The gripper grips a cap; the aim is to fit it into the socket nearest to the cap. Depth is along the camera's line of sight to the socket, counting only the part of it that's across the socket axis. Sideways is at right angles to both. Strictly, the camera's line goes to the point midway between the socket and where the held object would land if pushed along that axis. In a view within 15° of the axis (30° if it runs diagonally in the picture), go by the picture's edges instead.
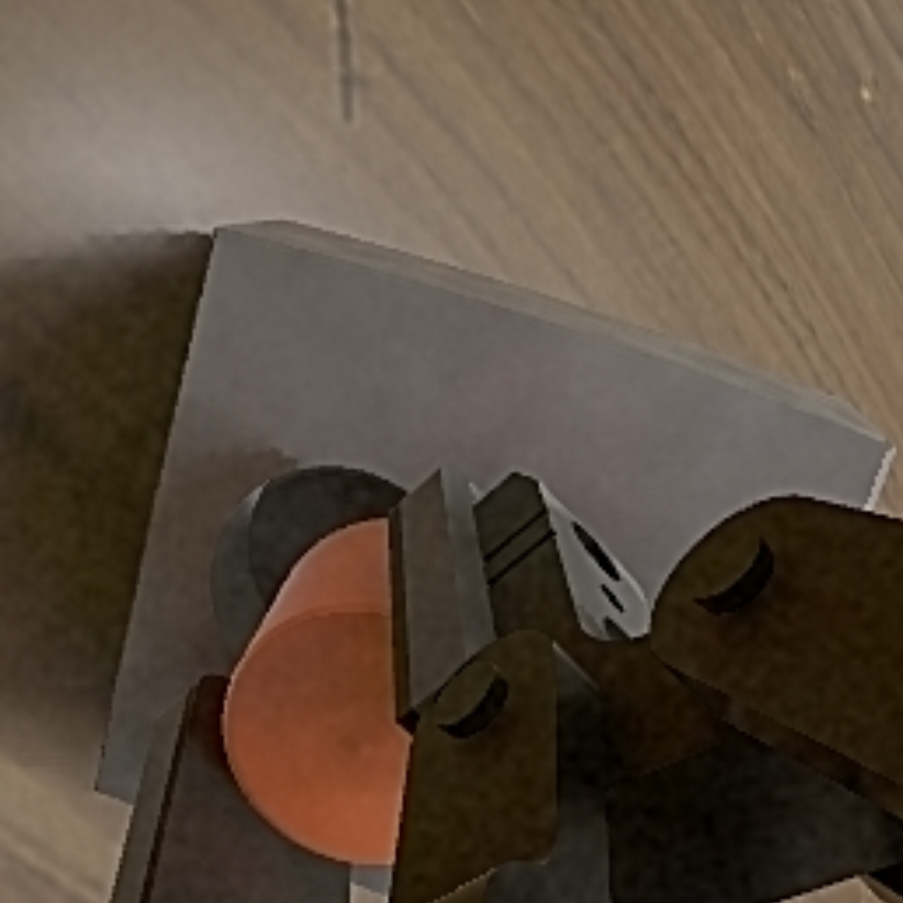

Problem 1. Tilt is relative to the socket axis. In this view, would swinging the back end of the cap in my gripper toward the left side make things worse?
No
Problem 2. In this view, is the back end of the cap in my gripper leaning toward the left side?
No
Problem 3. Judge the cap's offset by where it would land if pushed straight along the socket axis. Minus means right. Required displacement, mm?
9 mm
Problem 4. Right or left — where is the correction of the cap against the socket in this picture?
Left
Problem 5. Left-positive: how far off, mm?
-9 mm
